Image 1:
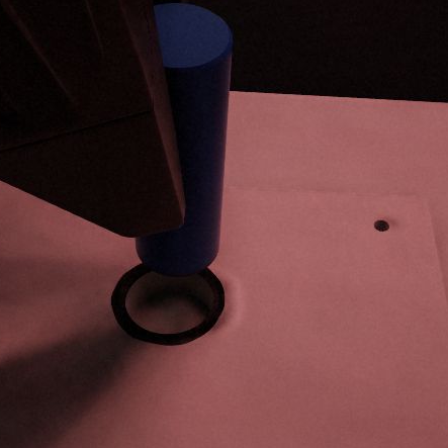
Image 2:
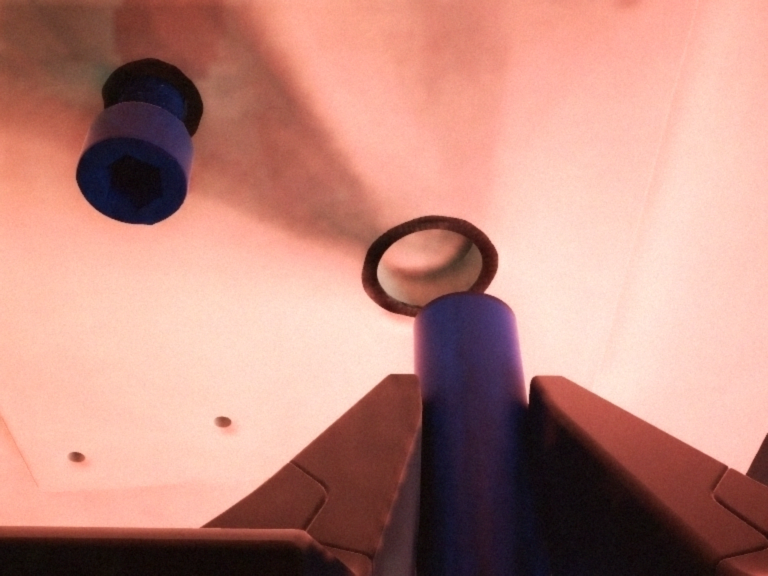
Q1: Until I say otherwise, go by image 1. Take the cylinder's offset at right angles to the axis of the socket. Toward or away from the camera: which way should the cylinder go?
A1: Toward the camera
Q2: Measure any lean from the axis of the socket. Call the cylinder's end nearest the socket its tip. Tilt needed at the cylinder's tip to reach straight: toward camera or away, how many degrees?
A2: Toward, 6°
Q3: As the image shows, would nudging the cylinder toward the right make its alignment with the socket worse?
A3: Yes
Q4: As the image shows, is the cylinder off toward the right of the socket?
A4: Yes
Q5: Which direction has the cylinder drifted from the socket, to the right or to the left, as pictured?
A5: It has drifted to the right.
